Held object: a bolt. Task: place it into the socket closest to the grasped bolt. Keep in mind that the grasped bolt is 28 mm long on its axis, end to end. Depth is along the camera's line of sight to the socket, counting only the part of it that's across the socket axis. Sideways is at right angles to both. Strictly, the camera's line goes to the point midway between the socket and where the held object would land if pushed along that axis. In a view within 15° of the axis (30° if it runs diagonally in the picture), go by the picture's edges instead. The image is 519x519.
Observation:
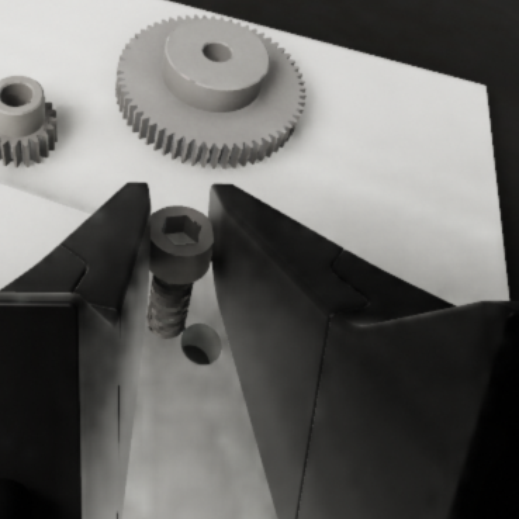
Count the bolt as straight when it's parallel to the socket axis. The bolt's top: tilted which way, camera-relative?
Away from the camera.

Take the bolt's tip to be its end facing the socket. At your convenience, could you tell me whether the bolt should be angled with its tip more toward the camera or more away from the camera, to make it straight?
Away

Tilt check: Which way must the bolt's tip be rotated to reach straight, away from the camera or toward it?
The tip must be rotated 11° away from the camera.

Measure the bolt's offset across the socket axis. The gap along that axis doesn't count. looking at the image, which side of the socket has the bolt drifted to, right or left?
left

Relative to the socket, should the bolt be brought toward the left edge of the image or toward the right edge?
It should be brought toward the right edge.

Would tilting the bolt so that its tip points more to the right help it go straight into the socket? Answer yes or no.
no
